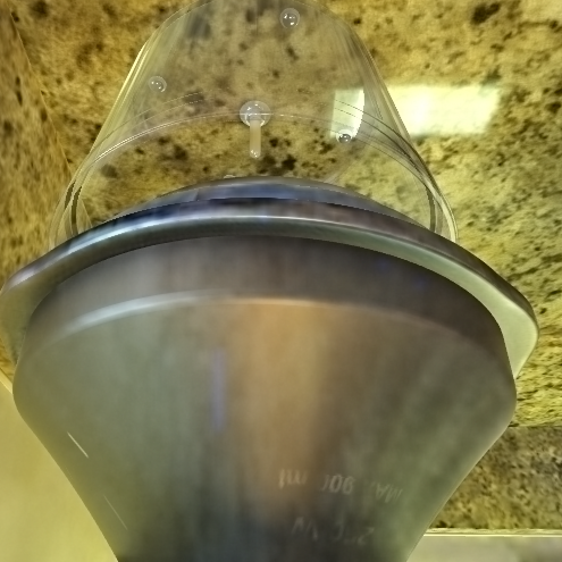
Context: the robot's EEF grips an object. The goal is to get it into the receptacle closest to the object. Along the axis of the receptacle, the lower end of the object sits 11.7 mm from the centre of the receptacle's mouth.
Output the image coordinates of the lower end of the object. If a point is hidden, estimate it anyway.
(262, 297)
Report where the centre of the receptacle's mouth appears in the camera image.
(252, 279)
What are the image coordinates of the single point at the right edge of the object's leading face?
(429, 300)
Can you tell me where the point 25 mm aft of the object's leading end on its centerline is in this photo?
(261, 370)
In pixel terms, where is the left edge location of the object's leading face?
(99, 294)
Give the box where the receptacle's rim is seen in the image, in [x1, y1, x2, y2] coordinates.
[59, 120, 449, 367]
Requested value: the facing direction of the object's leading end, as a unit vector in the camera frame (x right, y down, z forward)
[0.03, -0.75, 0.66]
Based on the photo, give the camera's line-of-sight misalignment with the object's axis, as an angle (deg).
56°
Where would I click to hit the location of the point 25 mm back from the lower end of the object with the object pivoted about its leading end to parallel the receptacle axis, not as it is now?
(263, 370)
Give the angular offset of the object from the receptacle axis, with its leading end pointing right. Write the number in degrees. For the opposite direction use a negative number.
1
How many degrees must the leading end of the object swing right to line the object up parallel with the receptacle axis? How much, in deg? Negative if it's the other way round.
-1
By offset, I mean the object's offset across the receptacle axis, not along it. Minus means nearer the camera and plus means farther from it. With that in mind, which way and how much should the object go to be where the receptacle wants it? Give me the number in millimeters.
+6.2 mm
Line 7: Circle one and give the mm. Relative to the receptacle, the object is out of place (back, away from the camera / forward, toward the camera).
Forward, toward the camera, 6.2 mm
